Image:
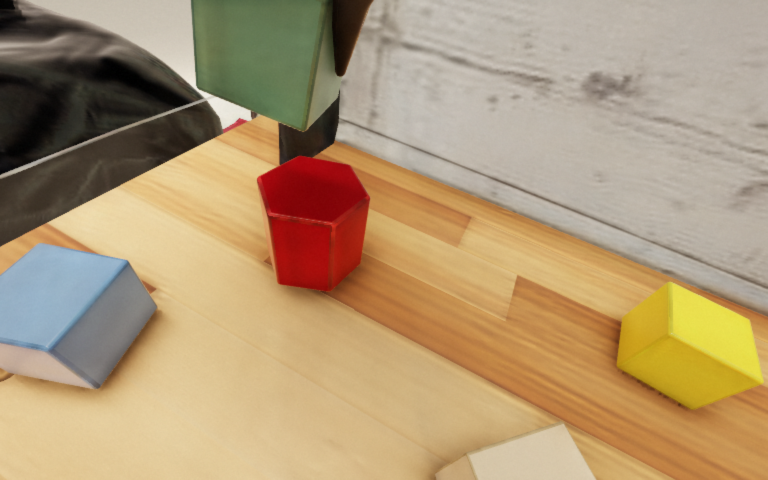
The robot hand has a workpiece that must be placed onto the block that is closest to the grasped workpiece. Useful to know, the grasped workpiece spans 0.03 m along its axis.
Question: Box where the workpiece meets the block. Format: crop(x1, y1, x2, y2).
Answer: crop(60, 0, 470, 410)
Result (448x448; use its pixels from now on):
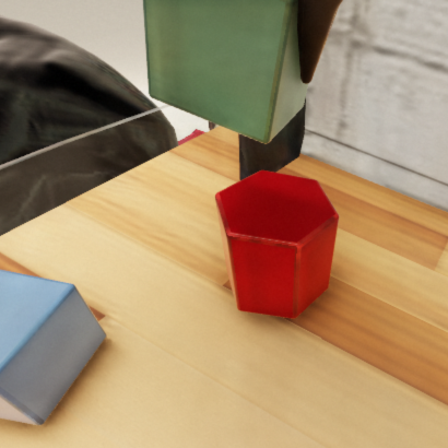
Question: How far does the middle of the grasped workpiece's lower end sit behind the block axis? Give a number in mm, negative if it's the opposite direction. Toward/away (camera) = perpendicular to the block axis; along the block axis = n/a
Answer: -1.3
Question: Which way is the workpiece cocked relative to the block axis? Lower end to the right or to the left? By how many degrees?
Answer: Left, 10°
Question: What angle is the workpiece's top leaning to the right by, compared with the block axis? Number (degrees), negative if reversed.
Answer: 10
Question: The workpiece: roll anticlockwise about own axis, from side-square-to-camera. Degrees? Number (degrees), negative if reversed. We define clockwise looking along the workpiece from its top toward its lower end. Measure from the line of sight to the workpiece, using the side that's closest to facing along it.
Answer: -22
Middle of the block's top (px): (277, 203)
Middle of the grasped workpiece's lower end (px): (234, 103)
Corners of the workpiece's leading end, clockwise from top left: (146, 98), (208, 68), (303, 108), (267, 147)
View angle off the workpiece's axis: 66°
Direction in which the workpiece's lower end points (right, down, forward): [-0.31, 0.68, 0.66]
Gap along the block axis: 33.7 mm
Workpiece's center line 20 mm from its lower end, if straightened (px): (226, 13)
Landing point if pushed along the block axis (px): (244, 206)
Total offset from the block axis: 10.7 mm
